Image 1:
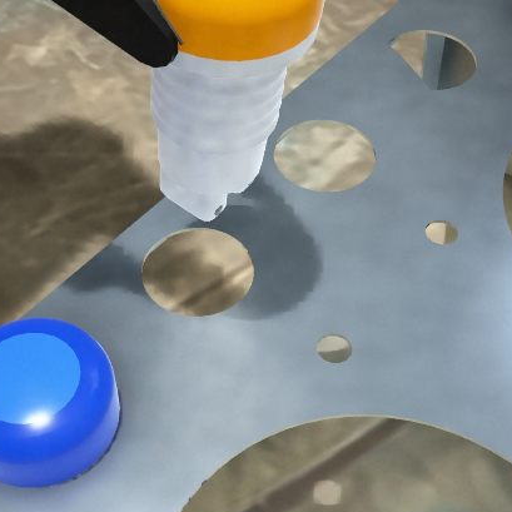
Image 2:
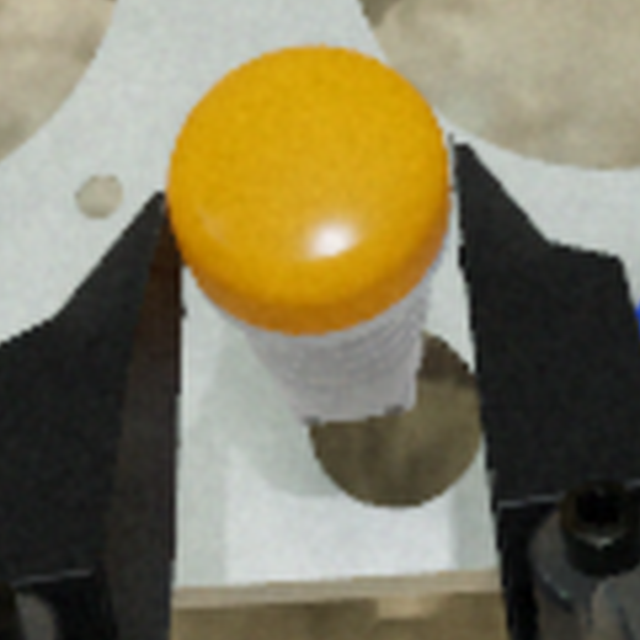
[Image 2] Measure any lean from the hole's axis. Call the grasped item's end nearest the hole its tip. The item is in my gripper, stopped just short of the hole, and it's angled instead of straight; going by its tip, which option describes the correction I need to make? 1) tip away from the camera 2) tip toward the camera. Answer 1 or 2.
1
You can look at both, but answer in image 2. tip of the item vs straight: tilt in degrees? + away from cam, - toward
-5°
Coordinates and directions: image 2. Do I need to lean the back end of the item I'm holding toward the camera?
Yes.
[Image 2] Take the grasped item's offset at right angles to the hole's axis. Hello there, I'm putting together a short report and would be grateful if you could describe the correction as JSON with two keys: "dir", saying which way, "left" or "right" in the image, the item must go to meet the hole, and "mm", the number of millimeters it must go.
{"dir": "right", "mm": 4}
